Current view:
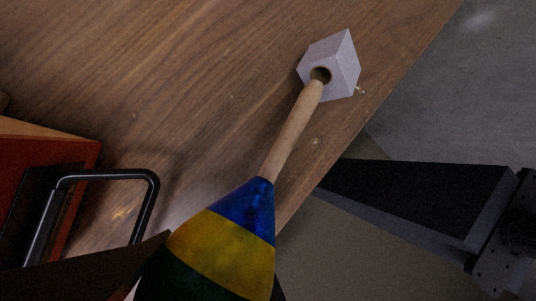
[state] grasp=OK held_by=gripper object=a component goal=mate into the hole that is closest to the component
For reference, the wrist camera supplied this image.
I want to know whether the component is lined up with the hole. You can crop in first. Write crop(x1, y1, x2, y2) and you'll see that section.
crop(260, 40, 370, 150)
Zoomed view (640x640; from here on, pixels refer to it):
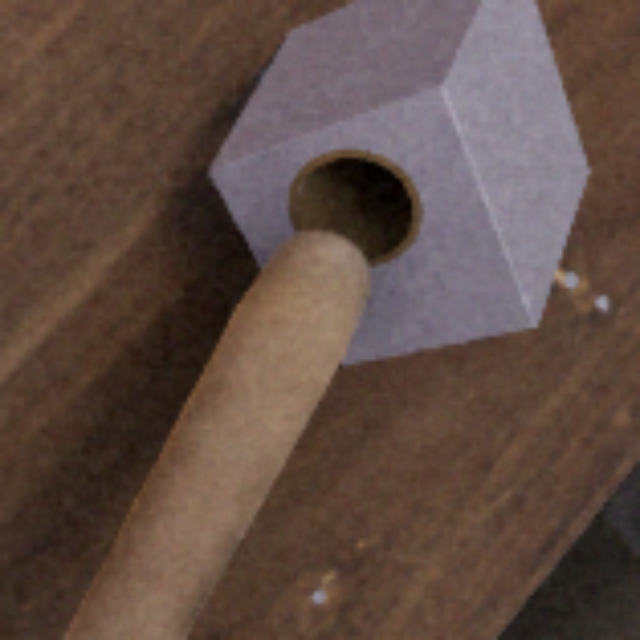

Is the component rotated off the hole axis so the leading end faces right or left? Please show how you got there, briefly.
Leading end at (326, 264)
50 mm back along its center line: (197, 503)
If it were straight, that would be at (208, 510)
The difference has a component of 13.3 px left
At about 7.84 px/mm, that's 13.3 / 7.84 = 1.7 mm
Its tail end leans asin(1.7 / 50) = 2° that way, so its leading end points right
Final answer: right

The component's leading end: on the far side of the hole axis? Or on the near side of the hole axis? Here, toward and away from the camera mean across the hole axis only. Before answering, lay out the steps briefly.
Leading end at (326, 264), hole at (353, 211)
Gap along the axis ≈ 7.4 mm
Pushed straight in, it lands at (341, 233)
Its miss has a component of 25.5 px to the far side
Scale that way ≈ 5.75 px/mm
Offset = 25.5 / 5.75 = 4.4 mm
Final answer: far side

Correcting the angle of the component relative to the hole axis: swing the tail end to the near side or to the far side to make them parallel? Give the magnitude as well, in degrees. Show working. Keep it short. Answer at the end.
If it were straight, the component would be seen about 40° from end-on
It's seen about 40° from end-on
Its tail end leans 40 - 40 = 0°
Final answer: 0 degrees
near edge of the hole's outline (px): (376, 162)
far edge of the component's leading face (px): (310, 298)
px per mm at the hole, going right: 6.8
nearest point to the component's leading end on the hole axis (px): (338, 242)
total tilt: 2 degrees
